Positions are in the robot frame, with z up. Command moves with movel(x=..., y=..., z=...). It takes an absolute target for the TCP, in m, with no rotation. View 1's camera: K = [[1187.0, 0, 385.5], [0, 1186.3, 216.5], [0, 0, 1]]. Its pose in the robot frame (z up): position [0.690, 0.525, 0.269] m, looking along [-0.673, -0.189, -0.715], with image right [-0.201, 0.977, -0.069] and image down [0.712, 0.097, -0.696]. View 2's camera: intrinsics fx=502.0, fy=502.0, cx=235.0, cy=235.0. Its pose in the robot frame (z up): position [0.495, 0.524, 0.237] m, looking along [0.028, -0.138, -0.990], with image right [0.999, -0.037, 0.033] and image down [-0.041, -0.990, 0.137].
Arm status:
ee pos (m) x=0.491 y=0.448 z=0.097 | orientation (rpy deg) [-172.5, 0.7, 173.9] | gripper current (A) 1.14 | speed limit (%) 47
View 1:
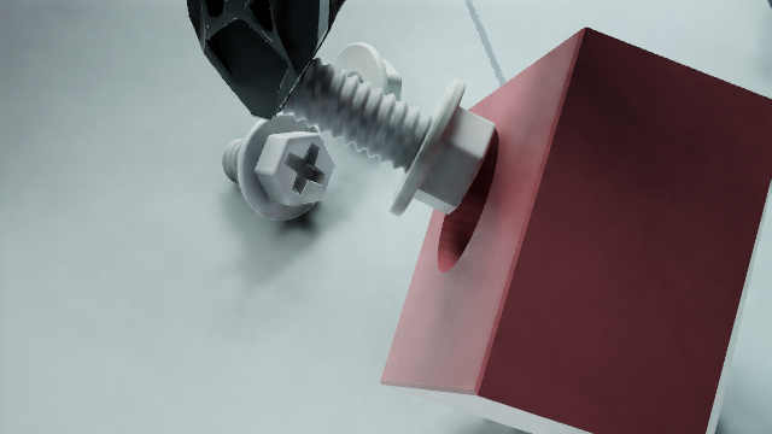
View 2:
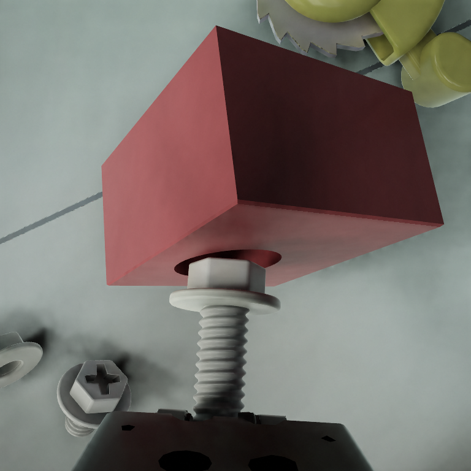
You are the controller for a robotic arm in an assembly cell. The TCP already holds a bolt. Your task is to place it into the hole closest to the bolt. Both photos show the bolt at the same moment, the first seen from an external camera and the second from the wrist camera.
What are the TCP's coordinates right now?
x=0.491 y=0.448 z=0.097
